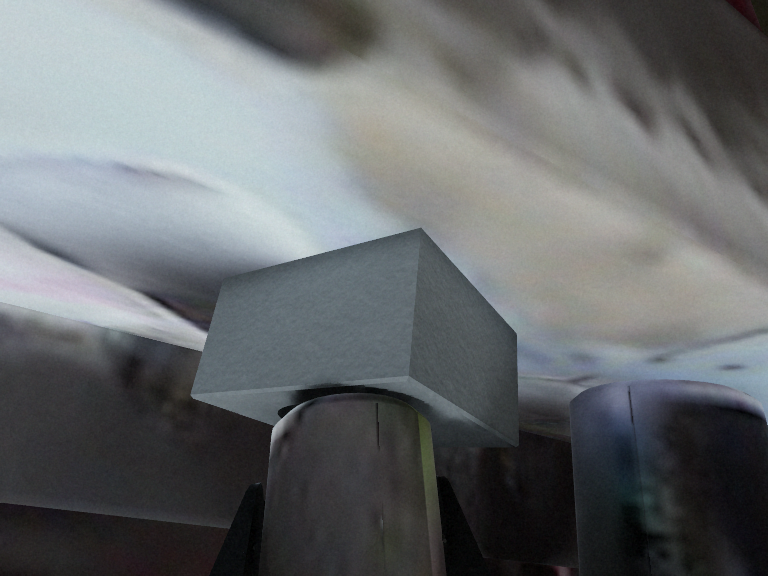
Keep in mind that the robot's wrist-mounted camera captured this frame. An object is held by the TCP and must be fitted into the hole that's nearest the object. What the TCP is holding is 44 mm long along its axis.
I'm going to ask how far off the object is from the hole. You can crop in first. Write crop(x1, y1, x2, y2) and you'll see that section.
crop(190, 216, 550, 576)
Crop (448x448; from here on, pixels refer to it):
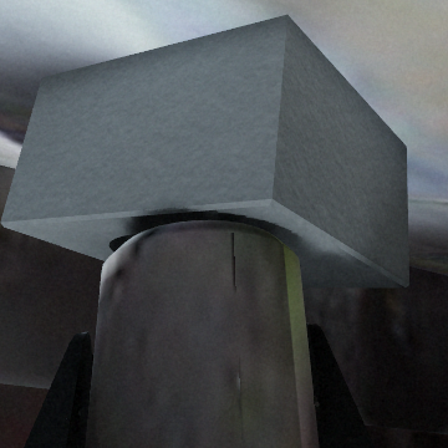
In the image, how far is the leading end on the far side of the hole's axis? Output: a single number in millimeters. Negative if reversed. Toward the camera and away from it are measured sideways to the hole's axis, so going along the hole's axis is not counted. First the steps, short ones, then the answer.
Leading end at [201, 254], hole at [204, 258]
Gap along the axis ≈ 2.9 mm
Pushed straight in, it lands at [203, 232]
Its miss has a component of 24.9 px nearer to the camera
Scale that way ≈ 1.51 px/mm
Offset = 24.9 / 1.51 = 16.5 mm
Answer: -16.5
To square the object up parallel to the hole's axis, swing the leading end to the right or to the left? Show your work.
Leading end at [201, 254]
20 mm back along its center line: [201, 420]
If it were straight, that would be at [178, 421]
The difference has a component of 21.4 px to the right
At about 8.5 px/mm, that's 21.4 / 8.5 = 2.5 mm
Its rear end leans asin(2.5 / 20) = 7° that way, so its leading end points to the left
Answer: Right
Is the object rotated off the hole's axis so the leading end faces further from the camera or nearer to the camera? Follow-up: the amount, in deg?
Further, 10°
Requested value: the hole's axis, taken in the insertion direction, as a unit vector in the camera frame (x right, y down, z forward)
[0.10, -0.88, 0.46]
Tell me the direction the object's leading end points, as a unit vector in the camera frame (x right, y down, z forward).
[-0.04, -0.80, 0.60]
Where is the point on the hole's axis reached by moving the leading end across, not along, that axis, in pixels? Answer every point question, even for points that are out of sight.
[201, 276]
